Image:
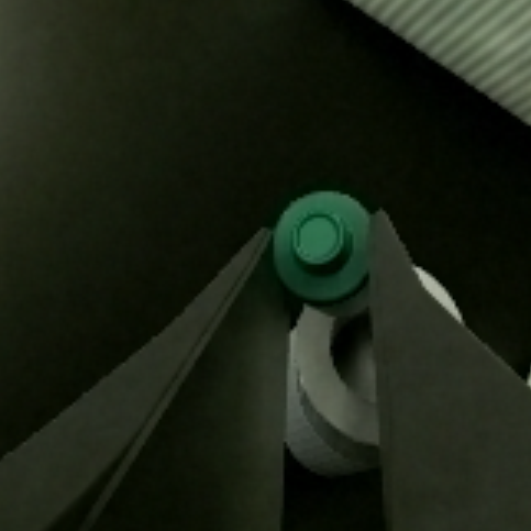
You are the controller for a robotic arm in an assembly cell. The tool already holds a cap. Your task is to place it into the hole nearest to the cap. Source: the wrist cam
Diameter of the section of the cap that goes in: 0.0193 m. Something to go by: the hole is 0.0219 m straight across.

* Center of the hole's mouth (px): (382, 343)
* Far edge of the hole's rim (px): (390, 289)
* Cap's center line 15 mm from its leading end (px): (329, 255)
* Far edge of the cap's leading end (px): (349, 230)
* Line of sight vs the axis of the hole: 15 degrees

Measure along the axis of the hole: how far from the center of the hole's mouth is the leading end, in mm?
Hard to tell from nearly end-on: probably 0 to 15 mm. A side view would settle it.
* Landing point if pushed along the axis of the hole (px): (339, 289)

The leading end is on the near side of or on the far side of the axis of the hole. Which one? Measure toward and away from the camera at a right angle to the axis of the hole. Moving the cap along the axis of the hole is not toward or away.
Far side

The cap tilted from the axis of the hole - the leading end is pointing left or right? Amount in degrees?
9 degrees right

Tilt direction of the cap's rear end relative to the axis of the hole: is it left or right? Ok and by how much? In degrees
9 degrees left

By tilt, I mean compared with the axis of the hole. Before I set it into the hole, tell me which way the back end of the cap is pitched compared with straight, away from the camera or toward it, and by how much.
Toward the camera by 9°

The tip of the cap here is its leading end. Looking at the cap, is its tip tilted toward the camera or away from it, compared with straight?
away

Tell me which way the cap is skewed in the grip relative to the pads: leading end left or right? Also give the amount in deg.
0 degrees
